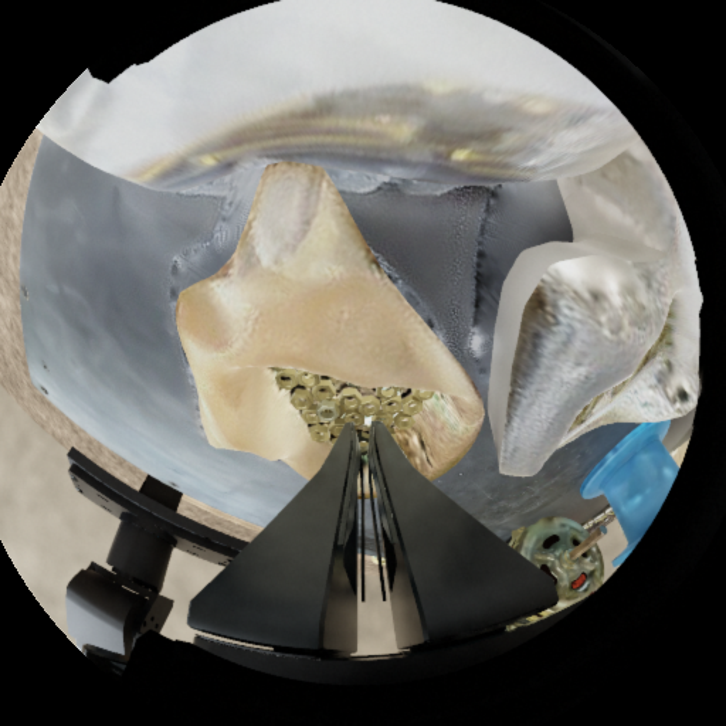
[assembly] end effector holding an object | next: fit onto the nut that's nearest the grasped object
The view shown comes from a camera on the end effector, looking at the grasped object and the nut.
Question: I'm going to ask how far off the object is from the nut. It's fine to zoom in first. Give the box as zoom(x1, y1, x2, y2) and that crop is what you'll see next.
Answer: zoom(310, 350, 460, 500)
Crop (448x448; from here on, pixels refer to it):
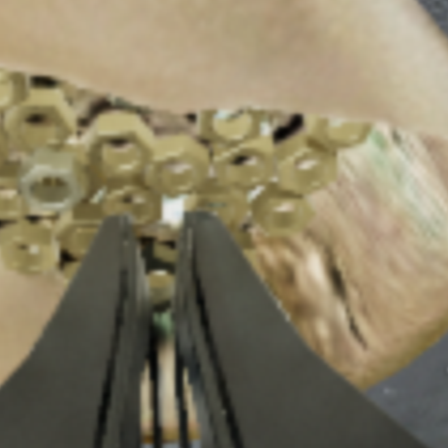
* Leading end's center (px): (156, 271)
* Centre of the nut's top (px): (134, 209)
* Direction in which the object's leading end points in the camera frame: [-0.03, -0.28, 0.96]
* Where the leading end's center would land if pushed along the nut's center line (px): (153, 210)

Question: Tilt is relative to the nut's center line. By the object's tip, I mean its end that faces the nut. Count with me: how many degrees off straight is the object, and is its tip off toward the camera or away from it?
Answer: 18 degrees, away from the camera.

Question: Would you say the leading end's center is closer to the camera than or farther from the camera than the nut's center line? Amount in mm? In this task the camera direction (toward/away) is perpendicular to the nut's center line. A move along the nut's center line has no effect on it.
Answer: 0 mm

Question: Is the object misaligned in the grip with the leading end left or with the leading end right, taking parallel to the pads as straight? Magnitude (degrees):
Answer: Can't tell exactly from this view: probably between 13 deg left and 21 deg right. A closer look or another angle would help.
